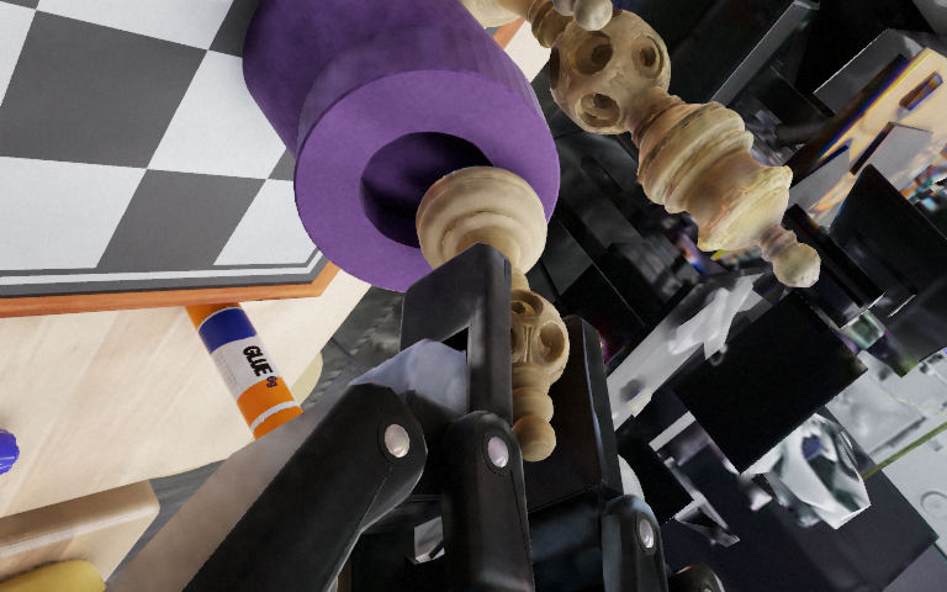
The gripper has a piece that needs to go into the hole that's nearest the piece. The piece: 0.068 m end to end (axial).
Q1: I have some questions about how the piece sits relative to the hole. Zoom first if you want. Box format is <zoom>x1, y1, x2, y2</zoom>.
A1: <zoom>190, 110, 670, 590</zoom>
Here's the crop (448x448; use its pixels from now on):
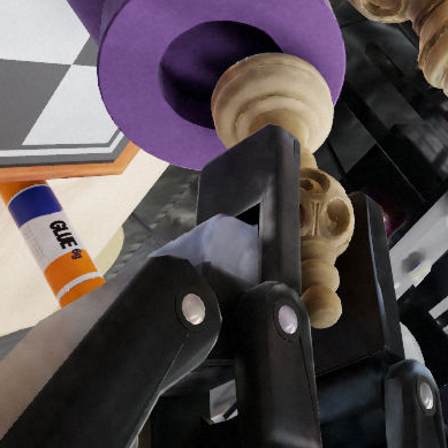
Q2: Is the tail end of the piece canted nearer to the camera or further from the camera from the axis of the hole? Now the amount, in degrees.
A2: Nearer, 1.4 deg
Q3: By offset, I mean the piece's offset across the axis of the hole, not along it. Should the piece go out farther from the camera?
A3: No
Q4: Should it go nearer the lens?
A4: Yes
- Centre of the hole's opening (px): (223, 78)
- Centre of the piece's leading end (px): (270, 100)
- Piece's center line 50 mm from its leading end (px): (303, 245)
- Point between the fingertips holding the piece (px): (296, 182)
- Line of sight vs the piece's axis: 34.4 deg
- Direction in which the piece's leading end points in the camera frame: [-0.12, -0.63, 0.76]
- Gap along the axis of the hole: 1.6 mm
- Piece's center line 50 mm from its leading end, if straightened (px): (302, 249)
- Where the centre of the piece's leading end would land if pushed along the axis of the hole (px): (269, 96)
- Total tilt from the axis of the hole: 1.4 deg
